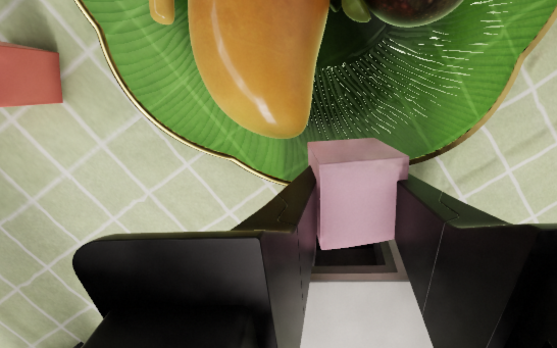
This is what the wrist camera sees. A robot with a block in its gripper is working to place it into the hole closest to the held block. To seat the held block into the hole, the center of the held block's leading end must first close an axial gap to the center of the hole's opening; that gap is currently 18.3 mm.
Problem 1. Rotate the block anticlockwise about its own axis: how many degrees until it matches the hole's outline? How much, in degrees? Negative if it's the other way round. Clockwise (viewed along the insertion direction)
-13

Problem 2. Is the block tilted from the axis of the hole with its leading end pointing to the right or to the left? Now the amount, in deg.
1° left

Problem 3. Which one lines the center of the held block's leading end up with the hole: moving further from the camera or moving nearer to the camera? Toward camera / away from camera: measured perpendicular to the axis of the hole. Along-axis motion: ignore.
further

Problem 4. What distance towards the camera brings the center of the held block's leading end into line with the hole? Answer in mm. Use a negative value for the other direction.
-11.7

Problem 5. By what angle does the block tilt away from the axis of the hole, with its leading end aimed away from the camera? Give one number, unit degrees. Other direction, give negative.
0

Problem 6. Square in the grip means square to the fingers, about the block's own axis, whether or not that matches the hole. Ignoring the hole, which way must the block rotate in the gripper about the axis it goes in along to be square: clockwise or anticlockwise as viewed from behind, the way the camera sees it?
clockwise

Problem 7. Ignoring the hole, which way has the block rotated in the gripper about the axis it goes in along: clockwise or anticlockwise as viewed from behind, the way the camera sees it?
anticlockwise
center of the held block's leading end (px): [351, 221]
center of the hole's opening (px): [345, 240]
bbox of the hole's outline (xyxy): [307, 220, 386, 266]
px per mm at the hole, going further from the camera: 1.2
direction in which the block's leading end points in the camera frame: [0.02, 0.97, 0.24]
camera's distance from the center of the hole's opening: 13.2 cm
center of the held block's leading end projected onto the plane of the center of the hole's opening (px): [351, 256]
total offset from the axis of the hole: 12.1 mm
